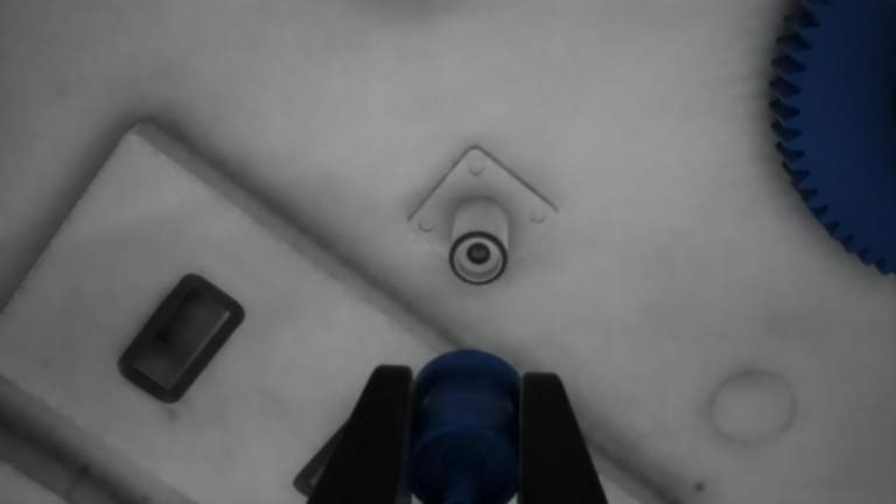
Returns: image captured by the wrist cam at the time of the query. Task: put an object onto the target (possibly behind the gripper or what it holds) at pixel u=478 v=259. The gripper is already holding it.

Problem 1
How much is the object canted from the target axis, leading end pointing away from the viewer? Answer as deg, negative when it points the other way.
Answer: -1

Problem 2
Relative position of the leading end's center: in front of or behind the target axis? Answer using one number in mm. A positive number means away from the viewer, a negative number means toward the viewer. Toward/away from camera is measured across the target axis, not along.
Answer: 7.6

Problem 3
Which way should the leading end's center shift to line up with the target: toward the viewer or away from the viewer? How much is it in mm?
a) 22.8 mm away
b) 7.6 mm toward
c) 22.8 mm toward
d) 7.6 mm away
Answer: b

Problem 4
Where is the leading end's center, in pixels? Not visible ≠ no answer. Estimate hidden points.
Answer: [468, 397]

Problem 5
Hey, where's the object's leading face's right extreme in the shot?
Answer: [527, 403]

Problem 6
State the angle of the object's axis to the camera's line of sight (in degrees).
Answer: 32°

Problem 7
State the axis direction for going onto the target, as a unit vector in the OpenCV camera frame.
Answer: [0.06, -0.40, 0.92]

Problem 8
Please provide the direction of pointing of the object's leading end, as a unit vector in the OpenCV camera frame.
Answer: [0.06, -0.41, 0.91]

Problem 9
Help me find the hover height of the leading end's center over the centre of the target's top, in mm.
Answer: 25.0 mm

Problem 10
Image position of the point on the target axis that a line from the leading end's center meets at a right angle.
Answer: [470, 343]

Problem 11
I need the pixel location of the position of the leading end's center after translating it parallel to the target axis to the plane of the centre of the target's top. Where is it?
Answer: [476, 307]

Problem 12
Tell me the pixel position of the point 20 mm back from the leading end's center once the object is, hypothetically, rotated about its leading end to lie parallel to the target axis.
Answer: [460, 498]
